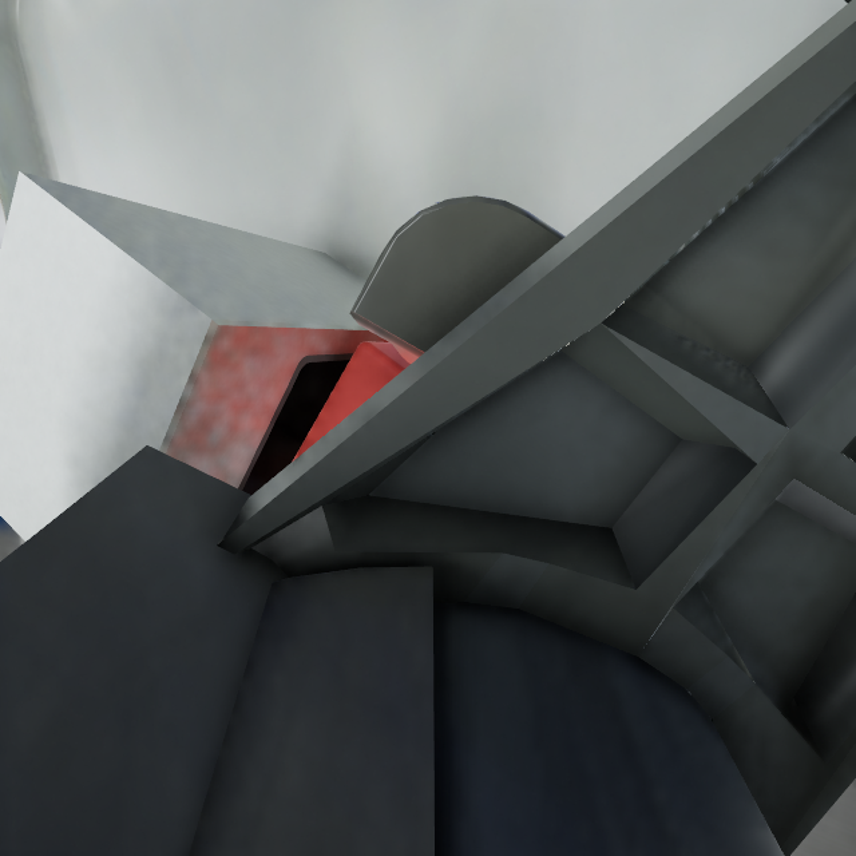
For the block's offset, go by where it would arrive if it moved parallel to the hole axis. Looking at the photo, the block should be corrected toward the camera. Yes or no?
Yes
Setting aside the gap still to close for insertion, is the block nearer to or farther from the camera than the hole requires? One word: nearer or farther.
farther
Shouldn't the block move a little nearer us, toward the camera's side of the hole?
Yes
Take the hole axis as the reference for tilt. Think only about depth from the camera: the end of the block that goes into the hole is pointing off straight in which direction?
Toward the camera
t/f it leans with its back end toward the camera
false
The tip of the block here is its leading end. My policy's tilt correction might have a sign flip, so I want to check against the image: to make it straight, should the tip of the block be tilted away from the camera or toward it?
The tip should be tilted away from the camera.
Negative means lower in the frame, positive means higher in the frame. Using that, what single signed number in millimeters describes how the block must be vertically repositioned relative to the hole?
-10.1 mm
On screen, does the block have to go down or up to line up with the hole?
Down
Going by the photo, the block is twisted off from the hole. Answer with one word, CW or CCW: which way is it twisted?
CW
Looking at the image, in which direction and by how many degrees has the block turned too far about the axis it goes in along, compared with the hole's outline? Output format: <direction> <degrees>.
clockwise 2
